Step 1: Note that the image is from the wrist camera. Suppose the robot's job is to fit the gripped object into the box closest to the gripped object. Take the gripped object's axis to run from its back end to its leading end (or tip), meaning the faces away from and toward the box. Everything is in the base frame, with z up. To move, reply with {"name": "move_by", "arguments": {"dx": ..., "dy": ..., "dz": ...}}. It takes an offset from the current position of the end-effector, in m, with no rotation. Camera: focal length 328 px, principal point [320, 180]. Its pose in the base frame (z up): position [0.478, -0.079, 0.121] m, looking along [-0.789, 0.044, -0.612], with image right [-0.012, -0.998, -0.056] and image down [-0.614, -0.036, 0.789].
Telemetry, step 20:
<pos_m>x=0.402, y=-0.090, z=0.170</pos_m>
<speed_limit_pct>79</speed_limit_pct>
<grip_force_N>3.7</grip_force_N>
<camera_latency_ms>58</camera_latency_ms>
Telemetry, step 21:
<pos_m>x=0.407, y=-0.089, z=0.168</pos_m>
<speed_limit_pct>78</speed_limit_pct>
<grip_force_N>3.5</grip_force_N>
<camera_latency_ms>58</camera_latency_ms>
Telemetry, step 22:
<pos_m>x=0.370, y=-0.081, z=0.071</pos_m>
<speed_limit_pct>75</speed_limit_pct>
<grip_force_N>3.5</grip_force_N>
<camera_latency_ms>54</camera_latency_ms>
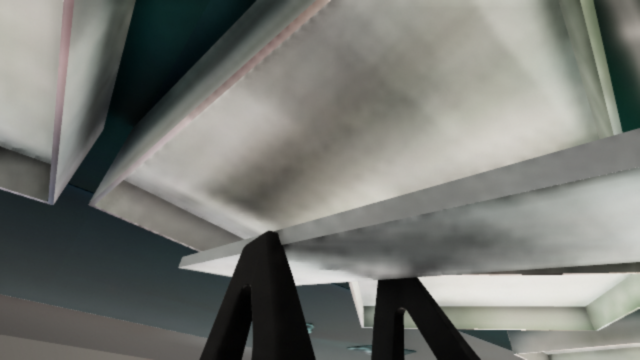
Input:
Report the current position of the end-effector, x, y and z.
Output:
x=0.370, y=-0.081, z=0.071
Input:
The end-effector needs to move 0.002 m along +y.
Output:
{"name": "move_by", "arguments": {"dx": 0.000, "dy": 0.002, "dz": 0.000}}
